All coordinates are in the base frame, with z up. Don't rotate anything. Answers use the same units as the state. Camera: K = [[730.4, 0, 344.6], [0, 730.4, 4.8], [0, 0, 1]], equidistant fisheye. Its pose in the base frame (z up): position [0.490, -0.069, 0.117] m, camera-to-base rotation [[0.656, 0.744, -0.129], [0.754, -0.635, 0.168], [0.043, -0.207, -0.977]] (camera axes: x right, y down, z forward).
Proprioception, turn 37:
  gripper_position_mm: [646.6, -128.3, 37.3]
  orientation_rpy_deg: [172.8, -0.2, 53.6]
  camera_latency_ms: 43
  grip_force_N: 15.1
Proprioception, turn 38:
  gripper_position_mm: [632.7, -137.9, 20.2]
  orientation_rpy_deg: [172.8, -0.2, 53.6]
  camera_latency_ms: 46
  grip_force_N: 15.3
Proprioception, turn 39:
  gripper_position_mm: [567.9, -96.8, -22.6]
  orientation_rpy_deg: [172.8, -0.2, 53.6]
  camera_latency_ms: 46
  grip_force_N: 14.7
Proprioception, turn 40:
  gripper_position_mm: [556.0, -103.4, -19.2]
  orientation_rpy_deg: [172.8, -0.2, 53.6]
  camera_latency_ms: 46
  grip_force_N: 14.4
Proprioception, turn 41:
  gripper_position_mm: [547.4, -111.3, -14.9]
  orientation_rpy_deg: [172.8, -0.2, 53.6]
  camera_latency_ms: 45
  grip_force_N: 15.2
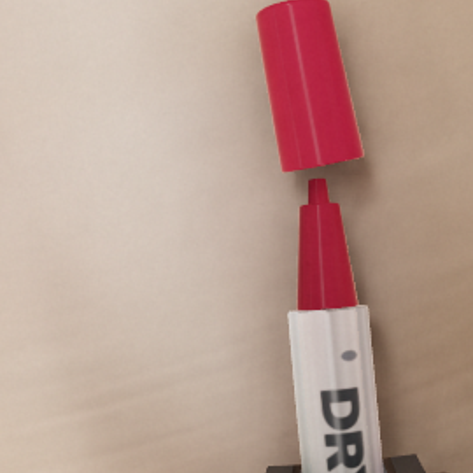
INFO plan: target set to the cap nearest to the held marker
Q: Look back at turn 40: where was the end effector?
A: [556.0, -103.4, -19.2]
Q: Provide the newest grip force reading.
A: 15.2 N
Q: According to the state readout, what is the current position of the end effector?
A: [547.4, -111.3, -14.9]
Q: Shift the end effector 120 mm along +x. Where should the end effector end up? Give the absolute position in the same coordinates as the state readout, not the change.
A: [667.4, -111.3, -14.9]
